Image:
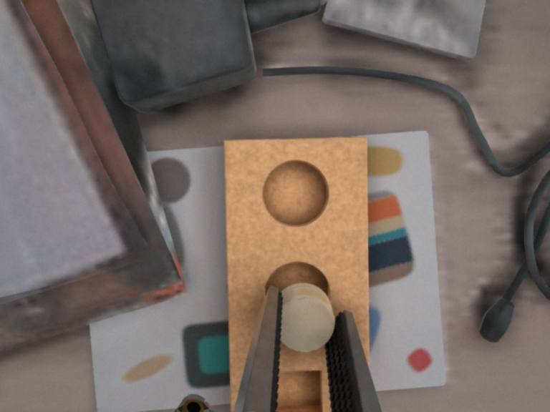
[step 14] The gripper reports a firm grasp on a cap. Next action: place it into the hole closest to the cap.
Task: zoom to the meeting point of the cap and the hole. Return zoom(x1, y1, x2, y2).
zoom(190, 180, 380, 370)
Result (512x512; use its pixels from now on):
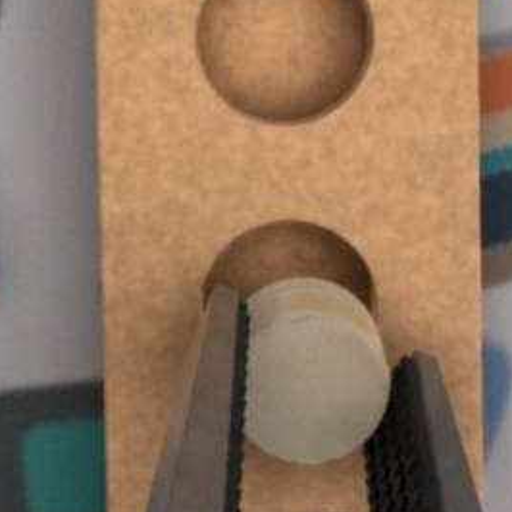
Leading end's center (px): [301, 350]
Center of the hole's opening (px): [289, 308]
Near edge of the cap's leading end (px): [289, 277]
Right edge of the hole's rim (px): [377, 294]
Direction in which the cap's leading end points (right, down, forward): [-0.03, -0.17, 0.99]
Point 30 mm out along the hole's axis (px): [296, 355]
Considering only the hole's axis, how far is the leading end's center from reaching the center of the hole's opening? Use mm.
Unclear when looking along the axis: probably 0 to 9 mm. A look from the side would help.
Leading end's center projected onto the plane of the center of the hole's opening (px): [300, 345]
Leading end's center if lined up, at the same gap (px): [289, 313]
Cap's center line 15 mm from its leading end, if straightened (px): [306, 375]
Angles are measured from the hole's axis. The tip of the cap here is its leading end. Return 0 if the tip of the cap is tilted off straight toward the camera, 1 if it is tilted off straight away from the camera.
0
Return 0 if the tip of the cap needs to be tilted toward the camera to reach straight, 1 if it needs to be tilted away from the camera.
1
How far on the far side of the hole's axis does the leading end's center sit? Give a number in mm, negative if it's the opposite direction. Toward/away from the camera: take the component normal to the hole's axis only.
7
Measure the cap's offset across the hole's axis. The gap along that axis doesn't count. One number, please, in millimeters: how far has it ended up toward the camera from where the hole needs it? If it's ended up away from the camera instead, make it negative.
-7 mm
